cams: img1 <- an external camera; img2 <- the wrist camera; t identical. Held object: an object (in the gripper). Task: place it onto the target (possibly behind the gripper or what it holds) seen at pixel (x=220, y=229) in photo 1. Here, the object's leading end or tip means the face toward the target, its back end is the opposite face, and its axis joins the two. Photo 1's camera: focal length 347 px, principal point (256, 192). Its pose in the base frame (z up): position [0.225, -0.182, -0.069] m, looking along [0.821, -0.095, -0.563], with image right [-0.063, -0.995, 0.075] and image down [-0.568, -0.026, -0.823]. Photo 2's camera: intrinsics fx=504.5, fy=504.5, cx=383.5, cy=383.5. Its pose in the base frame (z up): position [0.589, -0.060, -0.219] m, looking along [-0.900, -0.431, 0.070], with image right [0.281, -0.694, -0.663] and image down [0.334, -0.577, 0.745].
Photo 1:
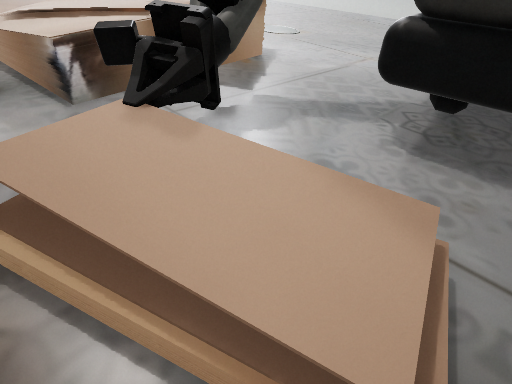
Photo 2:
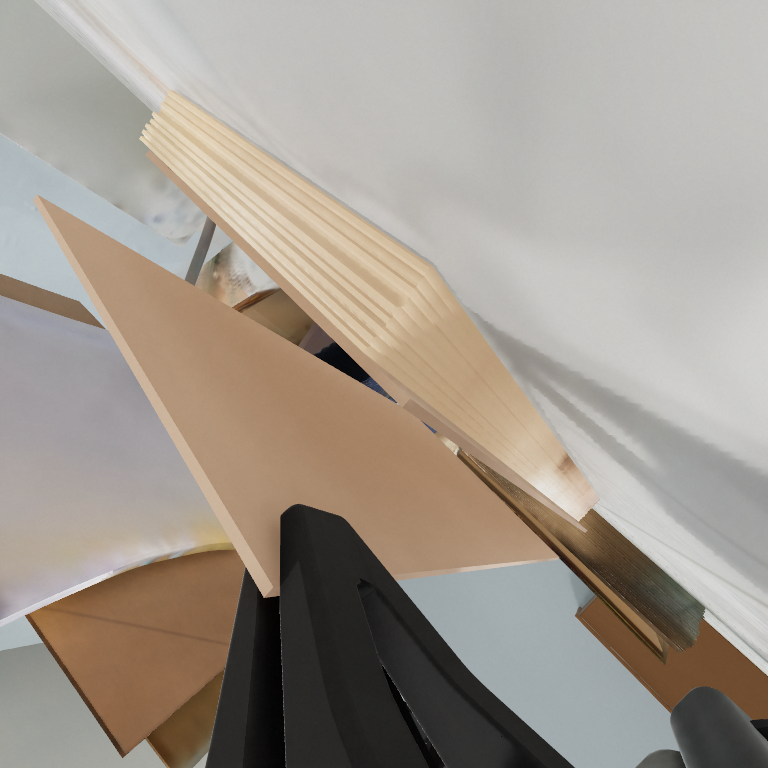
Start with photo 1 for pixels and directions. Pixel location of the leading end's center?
(203, 185)
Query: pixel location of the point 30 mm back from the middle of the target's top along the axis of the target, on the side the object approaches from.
(221, 189)
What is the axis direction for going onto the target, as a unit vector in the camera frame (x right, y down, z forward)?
[-0.08, 0.82, 0.56]
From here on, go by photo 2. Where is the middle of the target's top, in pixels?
(433, 403)
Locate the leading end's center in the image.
(391, 440)
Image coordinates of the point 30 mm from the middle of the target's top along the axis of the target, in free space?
(390, 451)
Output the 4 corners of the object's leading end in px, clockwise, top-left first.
(25, 187), (413, 413), (560, 557), (273, 586)
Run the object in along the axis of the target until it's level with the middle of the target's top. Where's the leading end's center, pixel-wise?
(428, 400)
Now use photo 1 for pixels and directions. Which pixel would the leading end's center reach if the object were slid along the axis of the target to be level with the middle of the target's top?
(203, 215)
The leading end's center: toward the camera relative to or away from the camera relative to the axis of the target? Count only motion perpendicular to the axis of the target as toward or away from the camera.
away
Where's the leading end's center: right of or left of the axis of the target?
left
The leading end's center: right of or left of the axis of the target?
left
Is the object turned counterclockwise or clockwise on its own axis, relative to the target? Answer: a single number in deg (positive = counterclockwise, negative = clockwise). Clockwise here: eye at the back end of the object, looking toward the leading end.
-2.4
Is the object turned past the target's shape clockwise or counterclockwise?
clockwise
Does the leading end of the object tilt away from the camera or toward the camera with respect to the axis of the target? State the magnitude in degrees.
away, 1.1°
